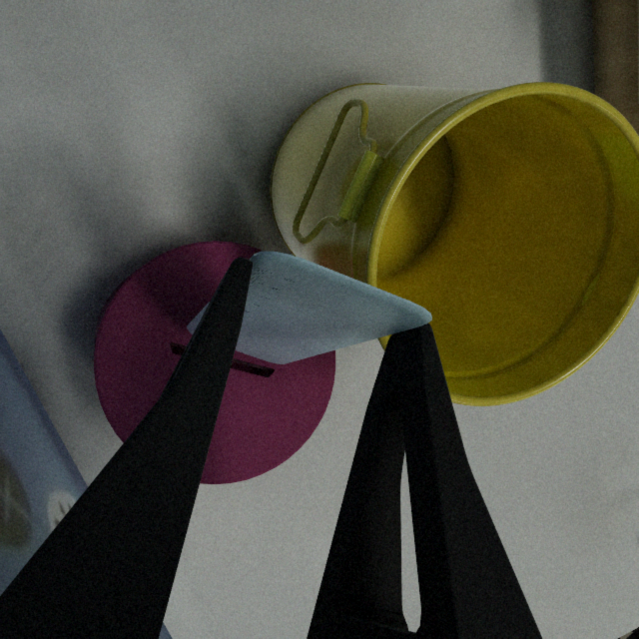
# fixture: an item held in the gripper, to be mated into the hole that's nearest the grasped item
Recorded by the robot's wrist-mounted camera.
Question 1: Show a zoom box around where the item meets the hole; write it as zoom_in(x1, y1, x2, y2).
zoom_in(100, 200, 360, 460)
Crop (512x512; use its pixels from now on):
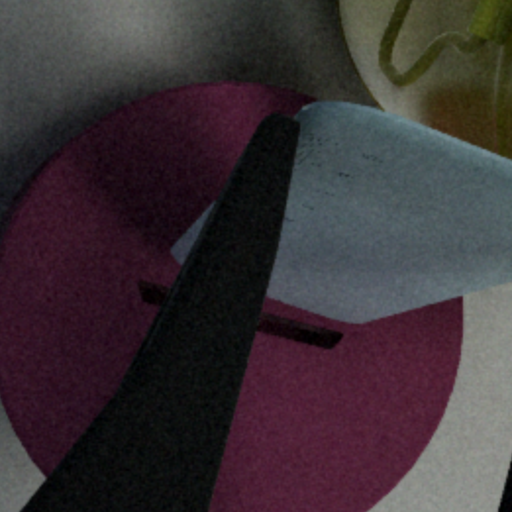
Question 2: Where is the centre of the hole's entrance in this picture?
[241, 316]
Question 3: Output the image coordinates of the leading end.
[263, 292]
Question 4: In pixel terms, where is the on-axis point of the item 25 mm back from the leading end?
[292, 277]
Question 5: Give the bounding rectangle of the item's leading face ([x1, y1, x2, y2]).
[185, 260, 340, 317]
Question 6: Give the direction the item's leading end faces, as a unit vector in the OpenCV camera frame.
[-0.32, 0.14, 0.94]
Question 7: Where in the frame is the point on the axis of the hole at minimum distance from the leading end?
[248, 316]
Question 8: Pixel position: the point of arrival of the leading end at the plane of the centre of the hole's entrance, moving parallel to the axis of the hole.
[256, 293]
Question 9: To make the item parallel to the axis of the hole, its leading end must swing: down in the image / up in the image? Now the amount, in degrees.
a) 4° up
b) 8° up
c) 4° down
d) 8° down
a
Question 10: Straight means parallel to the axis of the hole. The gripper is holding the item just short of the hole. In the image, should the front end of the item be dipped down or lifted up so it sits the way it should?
up
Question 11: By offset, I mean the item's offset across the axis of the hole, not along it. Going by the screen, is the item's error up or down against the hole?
The error is up on the screen.
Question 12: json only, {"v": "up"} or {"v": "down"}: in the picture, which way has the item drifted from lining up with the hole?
{"v": "up"}
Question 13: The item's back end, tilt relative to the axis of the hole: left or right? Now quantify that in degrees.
1° left
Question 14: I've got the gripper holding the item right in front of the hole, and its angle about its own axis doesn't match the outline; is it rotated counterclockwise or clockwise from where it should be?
It's rotated 4° clockwise from where it should be.
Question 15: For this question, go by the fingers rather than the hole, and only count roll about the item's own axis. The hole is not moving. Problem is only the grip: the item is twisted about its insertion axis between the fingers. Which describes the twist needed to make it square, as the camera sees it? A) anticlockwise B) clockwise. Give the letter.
A
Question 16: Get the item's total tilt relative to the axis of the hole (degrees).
4
